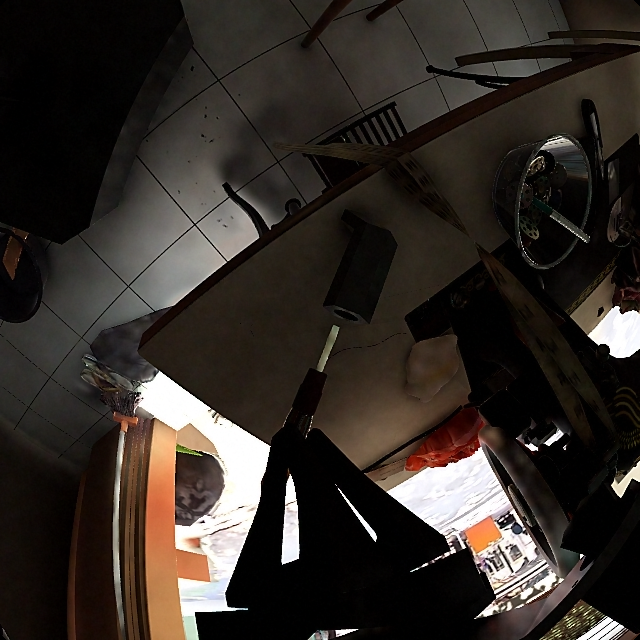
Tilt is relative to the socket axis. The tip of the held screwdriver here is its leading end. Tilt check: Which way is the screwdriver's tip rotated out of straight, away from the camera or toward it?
The tip is rotated 4° toward the camera.
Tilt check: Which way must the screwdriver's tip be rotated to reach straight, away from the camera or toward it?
The tip must be rotated 4° away from the camera.
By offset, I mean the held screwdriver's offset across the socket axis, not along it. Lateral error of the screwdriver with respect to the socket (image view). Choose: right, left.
Left
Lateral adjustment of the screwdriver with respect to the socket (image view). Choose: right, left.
Right
